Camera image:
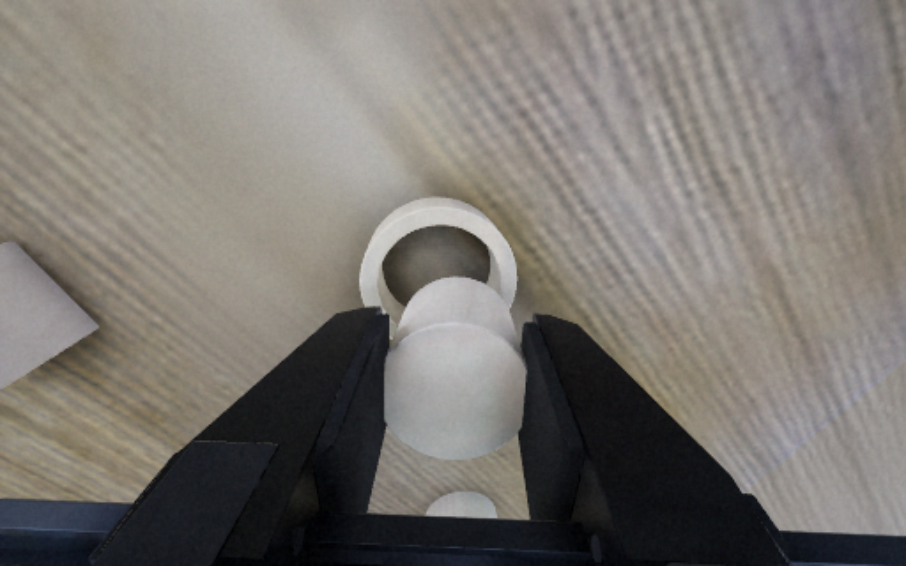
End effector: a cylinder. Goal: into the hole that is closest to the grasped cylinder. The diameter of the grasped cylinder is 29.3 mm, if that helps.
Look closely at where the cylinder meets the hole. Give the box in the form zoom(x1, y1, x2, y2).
zoom(270, 140, 620, 490)
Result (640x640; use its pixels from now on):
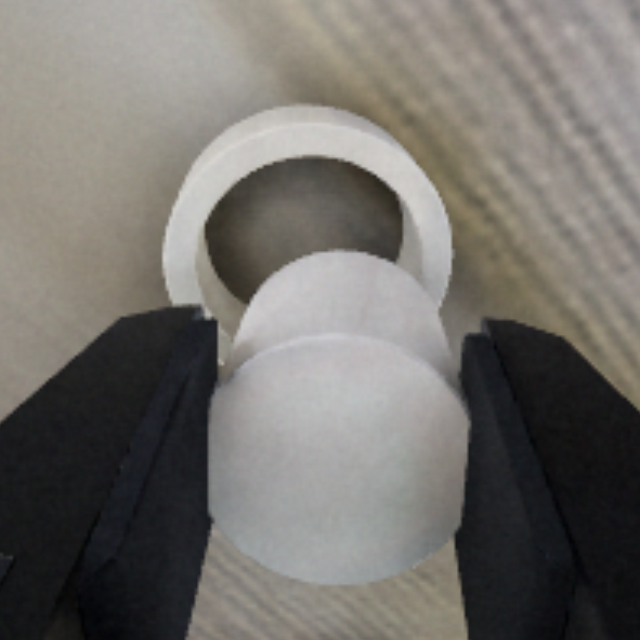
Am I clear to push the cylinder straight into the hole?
Not yet. Tilt the cylinder's back end 6° right and 7° away from the camera, pivoting on its leading end. Move the cylinder 2 mm left and 11 mm towards the camera. Then push it straight in.
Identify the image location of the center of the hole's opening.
(311, 267)
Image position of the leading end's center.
(341, 347)
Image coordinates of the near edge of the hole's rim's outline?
(289, 158)
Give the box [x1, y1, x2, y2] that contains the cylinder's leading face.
[241, 250, 443, 437]
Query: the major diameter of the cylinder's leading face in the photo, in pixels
203
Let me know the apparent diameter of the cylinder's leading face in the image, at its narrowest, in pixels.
186
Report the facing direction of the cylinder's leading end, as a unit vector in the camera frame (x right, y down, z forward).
[0.03, -0.28, 0.96]
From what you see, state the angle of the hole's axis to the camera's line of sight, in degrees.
23
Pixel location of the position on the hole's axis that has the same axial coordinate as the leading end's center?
(313, 281)
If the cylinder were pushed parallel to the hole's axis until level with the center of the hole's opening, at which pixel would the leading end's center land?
(338, 332)
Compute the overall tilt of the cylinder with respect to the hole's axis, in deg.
9
